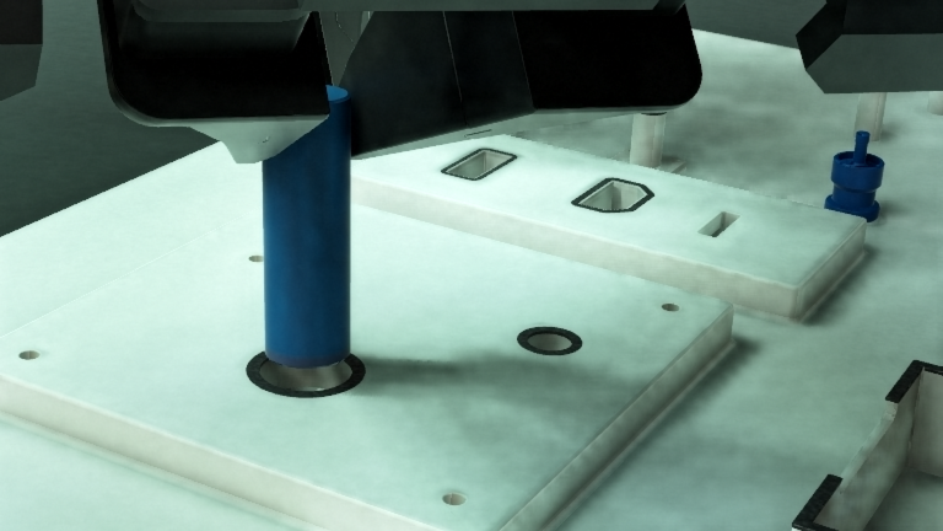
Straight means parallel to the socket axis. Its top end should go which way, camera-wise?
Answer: Toward the camera.
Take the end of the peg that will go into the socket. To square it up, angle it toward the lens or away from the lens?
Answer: Away from the lens
